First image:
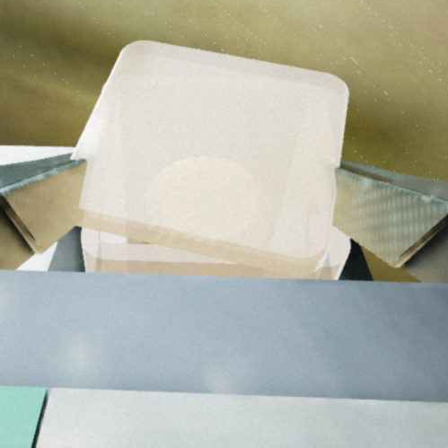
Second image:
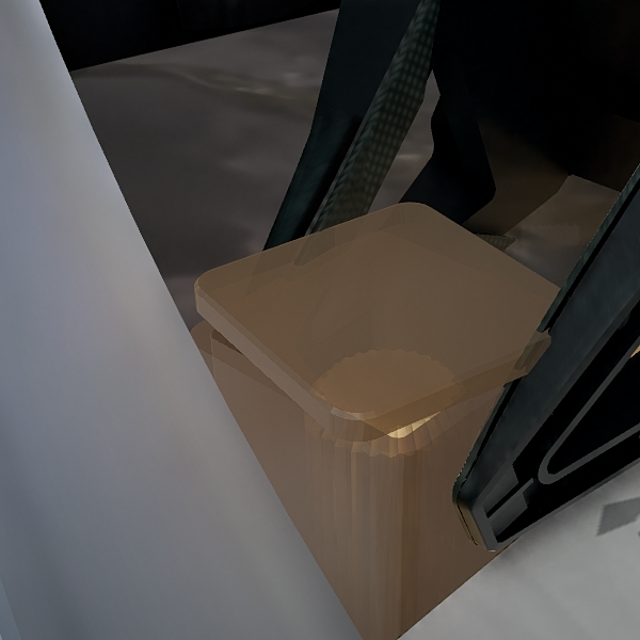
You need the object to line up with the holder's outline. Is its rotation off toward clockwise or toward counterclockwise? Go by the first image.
It's off toward clockwise.
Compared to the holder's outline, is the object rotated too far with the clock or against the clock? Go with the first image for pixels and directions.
with
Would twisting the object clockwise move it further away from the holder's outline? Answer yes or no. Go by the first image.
Yes
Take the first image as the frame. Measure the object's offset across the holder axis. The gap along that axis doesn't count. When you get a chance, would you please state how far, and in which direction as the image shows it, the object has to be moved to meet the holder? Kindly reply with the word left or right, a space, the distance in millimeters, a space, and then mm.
right 0.7 mm
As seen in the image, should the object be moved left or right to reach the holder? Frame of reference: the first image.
Right
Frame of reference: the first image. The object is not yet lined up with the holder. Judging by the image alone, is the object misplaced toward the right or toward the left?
Toward the left
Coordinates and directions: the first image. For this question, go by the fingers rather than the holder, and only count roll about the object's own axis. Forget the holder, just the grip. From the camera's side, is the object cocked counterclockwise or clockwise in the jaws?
clockwise
